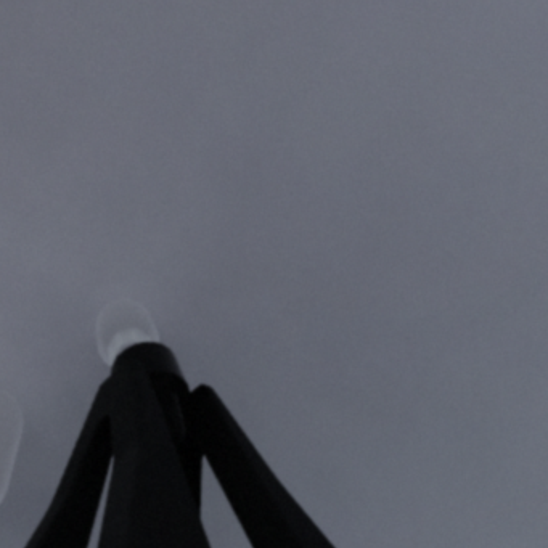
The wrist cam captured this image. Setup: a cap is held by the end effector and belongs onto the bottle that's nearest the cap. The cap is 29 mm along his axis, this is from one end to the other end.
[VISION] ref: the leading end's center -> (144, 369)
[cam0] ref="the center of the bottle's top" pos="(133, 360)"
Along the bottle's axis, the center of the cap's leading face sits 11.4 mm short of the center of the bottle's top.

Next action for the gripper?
Swing the cap's rear end 19.6 degrees nearer to the camera, pivoting on its leading end. Move the cap 2.3 mm to the left. Then slide it straight on.
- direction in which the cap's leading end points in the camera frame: [-0.23, -0.57, 0.79]
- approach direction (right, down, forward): [-0.13, -0.28, 0.95]
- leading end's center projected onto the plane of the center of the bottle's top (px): (140, 357)
